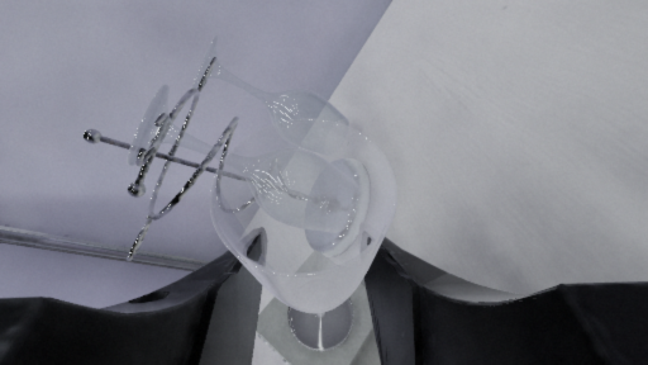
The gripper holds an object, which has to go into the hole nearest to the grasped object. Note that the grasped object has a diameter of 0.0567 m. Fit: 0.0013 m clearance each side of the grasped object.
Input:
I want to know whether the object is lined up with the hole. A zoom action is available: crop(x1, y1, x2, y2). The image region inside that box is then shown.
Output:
crop(250, 125, 490, 365)
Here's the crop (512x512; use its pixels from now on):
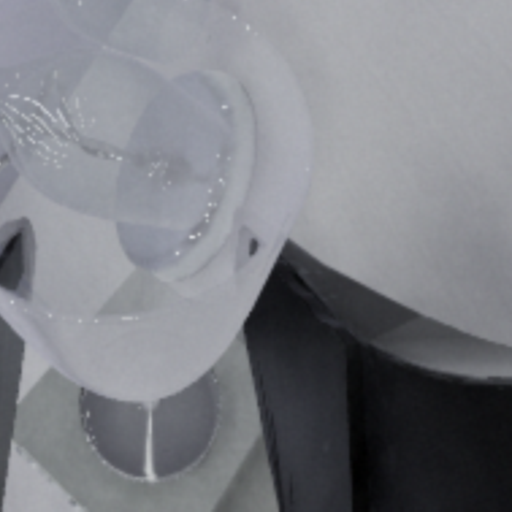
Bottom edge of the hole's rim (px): [149, 478]
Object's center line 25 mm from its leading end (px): [149, 391]
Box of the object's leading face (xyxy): [82, 333, 219, 483]
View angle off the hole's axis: 14.2°
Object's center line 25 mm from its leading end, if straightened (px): [154, 386]
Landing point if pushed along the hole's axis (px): [150, 407]
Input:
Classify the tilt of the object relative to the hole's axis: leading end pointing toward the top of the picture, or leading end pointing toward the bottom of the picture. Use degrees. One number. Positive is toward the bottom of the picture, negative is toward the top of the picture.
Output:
-3.6
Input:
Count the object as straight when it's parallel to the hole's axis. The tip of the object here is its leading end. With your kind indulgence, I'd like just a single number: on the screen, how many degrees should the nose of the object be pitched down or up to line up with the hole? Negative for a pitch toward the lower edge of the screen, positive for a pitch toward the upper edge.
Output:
-3.6°
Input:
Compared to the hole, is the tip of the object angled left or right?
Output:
Right.
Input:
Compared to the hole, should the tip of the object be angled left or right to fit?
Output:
Left.
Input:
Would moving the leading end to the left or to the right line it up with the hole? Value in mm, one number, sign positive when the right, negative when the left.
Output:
0
